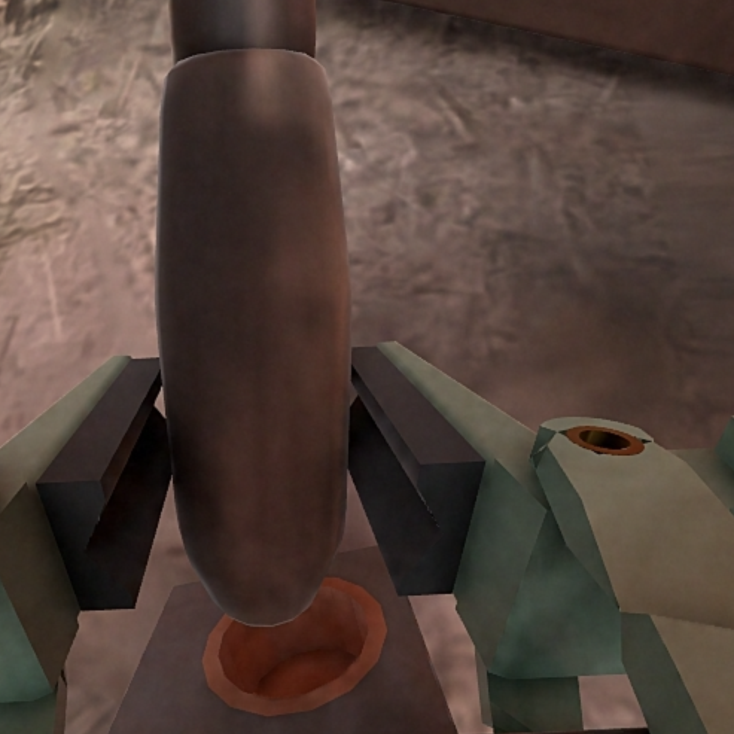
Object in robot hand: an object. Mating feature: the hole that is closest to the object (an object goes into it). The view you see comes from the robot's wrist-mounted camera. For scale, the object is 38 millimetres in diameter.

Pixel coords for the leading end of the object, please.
[263, 586]

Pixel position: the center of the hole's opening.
[291, 633]

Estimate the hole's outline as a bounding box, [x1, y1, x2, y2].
[218, 585, 367, 697]

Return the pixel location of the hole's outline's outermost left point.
[218, 659]

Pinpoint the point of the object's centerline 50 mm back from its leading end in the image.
[257, 416]

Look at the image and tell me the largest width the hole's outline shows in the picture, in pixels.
154 px

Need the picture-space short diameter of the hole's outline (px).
106 px

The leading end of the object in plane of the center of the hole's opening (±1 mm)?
no

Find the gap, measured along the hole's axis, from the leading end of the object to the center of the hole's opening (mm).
16.4 mm

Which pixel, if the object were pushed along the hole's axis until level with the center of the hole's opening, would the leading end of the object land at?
[280, 634]

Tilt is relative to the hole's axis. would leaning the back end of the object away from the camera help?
yes

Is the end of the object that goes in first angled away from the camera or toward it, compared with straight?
away

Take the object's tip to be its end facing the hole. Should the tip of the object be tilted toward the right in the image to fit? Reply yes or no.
yes

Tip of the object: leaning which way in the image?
Left
